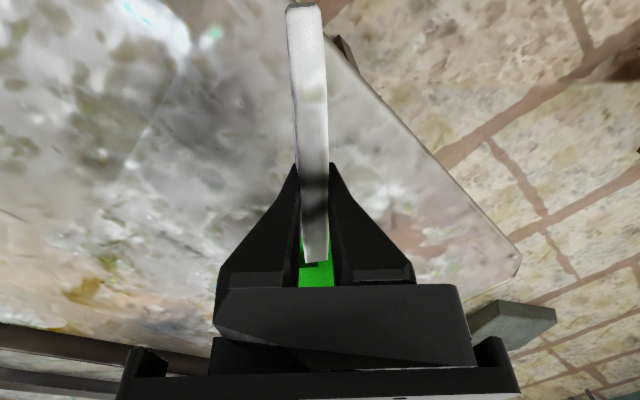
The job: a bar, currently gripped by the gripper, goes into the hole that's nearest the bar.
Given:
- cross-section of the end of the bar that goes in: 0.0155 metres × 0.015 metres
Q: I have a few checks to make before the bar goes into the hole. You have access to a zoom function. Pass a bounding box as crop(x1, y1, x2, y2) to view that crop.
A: crop(260, 190, 360, 290)
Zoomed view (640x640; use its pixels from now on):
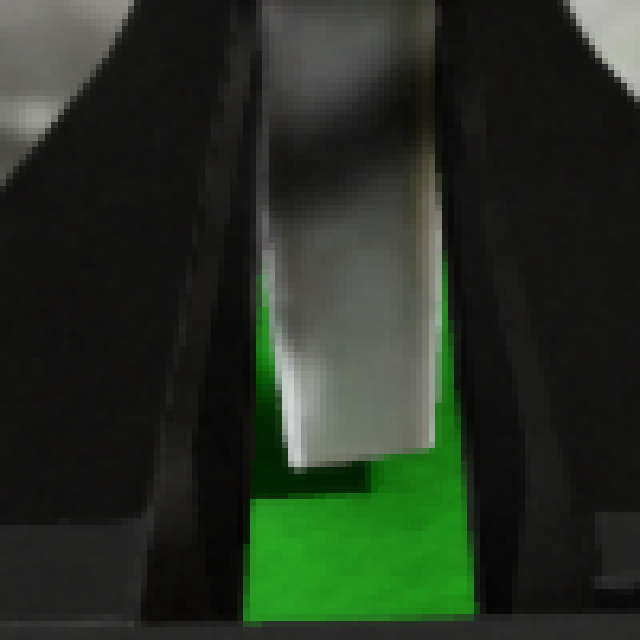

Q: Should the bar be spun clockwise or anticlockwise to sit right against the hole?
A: clockwise

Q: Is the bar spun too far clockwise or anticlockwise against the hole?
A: anticlockwise

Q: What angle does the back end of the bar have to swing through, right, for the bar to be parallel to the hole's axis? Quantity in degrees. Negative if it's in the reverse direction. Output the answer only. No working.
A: 0

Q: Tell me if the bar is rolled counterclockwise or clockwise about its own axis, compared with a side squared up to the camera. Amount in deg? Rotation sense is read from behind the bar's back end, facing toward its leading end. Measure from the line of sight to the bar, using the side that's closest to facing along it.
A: counterclockwise, 7°
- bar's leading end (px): (351, 397)
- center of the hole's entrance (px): (297, 421)
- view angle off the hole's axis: 28°
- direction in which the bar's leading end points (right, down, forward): [0.01, 0.62, 0.79]
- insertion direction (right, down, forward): [0.01, 0.61, 0.79]
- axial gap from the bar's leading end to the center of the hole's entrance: 5 mm
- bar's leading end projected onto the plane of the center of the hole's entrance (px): (352, 419)
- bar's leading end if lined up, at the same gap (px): (295, 399)
